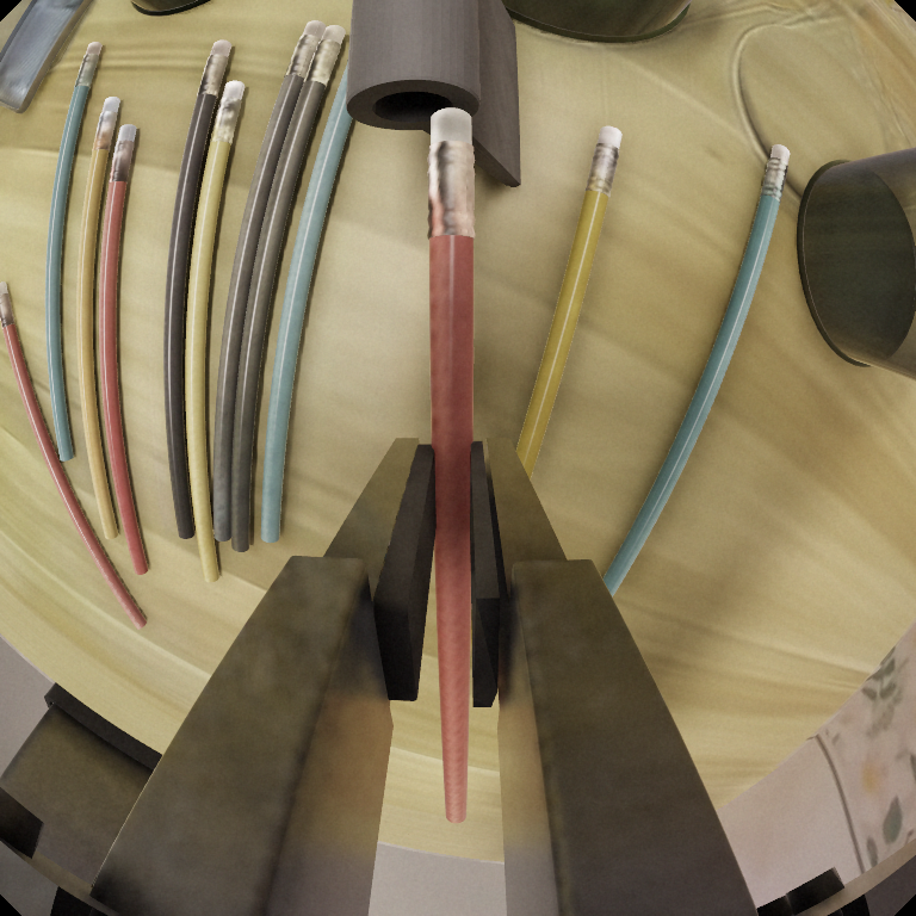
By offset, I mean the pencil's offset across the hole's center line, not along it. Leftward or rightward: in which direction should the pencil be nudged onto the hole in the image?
Leftward

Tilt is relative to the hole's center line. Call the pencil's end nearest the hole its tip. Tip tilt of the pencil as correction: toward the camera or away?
As correction, the tip should be tilted 3.3° toward the camera.
